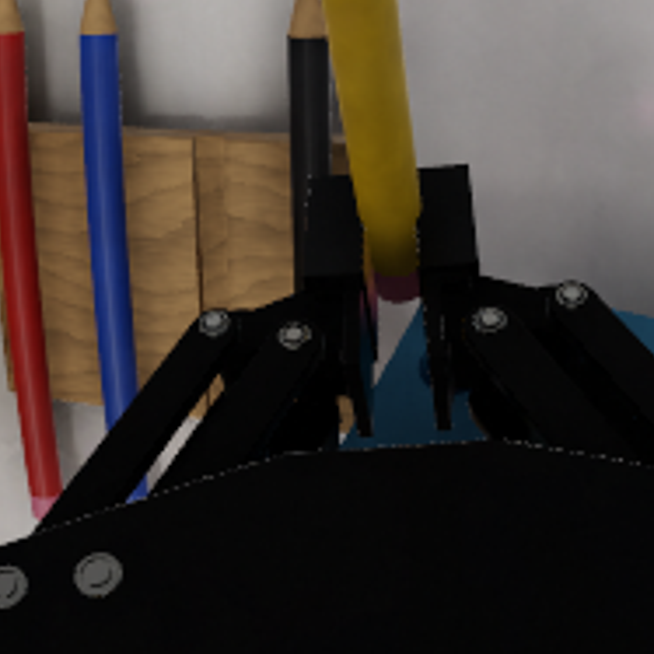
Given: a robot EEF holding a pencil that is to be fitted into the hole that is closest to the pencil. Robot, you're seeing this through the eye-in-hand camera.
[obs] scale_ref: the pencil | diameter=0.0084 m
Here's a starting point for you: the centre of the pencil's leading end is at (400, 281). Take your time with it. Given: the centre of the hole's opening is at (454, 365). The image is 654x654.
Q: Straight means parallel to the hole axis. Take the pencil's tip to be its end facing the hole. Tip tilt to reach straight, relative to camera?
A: 8° toward the camera.

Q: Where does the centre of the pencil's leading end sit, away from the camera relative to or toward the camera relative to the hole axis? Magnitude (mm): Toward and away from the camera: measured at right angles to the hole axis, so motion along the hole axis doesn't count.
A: 3 mm toward

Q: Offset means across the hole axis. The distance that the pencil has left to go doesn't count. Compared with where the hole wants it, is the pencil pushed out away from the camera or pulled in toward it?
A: Pulled in
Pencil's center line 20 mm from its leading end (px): (387, 194)
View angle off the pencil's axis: 35°
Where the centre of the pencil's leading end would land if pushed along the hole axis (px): (415, 386)
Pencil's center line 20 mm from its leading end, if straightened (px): (386, 179)
